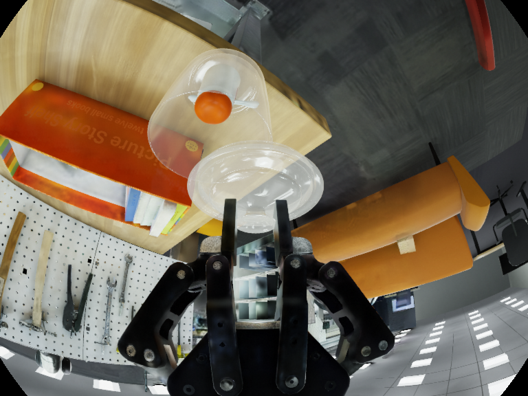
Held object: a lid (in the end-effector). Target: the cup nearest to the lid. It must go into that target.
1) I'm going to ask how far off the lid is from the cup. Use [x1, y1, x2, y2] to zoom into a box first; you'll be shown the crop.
[110, 0, 430, 320]
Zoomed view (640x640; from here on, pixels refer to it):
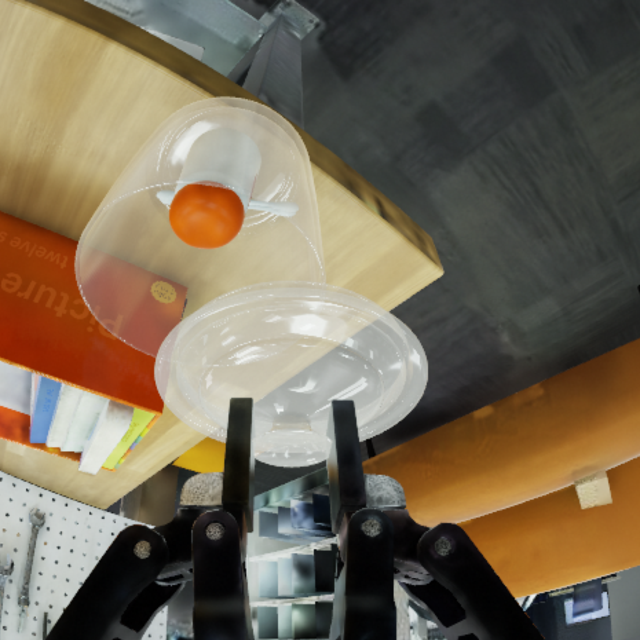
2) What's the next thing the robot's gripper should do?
Shift the lid 36 mm left and 16 mm toward the camera. Then guide it straight in.
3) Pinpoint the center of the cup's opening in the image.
(196, 292)
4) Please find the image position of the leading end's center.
(291, 367)
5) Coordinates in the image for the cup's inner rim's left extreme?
(80, 286)
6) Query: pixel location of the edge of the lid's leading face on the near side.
(313, 279)
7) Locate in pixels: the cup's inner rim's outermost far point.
(199, 365)
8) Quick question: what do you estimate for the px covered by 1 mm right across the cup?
2.8
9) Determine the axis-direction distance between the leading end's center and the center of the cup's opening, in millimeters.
17 mm
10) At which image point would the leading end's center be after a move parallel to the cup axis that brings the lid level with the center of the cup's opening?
(291, 331)
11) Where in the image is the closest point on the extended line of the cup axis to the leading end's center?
(189, 328)
